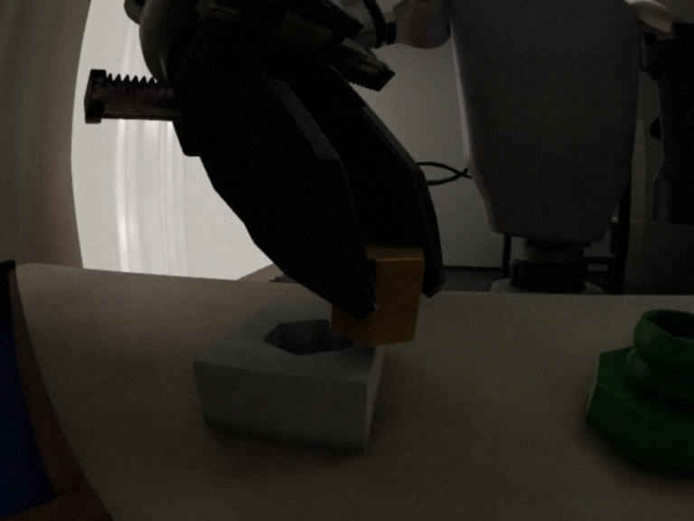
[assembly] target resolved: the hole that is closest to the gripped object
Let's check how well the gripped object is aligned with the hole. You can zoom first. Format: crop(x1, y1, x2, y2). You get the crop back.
crop(200, 161, 560, 521)
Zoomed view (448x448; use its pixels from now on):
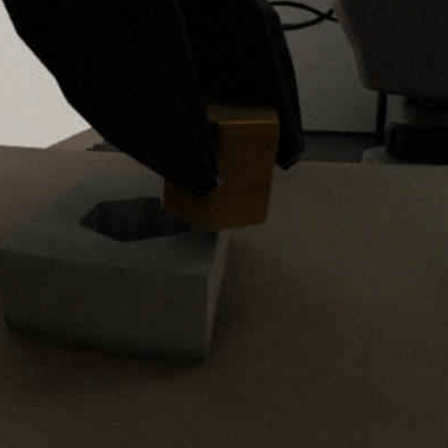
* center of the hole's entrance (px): (138, 216)
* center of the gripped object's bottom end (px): (216, 206)
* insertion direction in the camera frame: [0.00, 0.98, 0.18]
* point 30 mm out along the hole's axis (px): (134, 70)
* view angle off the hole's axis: 68°
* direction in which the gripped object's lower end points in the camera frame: [-0.06, 0.97, 0.25]
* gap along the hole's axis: 3.4 mm
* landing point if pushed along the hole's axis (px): (216, 222)
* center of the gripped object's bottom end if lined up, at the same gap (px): (138, 201)
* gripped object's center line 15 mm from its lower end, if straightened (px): (217, 132)
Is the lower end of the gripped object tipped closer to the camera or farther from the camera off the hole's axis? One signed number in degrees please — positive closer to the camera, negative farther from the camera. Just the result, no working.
-4
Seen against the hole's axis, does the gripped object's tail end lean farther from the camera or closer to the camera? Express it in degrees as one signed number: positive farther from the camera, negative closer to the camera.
-4
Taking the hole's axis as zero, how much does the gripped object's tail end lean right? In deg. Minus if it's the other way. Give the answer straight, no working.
4
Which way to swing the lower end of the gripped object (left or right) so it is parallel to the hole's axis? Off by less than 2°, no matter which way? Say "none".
right
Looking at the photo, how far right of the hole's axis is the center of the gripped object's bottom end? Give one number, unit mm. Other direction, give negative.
15.7
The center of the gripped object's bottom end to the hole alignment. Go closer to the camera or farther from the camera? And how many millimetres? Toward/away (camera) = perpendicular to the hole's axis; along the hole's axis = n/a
3.5 mm farther
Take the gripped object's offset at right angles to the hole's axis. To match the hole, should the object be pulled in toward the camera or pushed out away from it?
Pushed out
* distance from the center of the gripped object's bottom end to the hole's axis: 16.1 mm
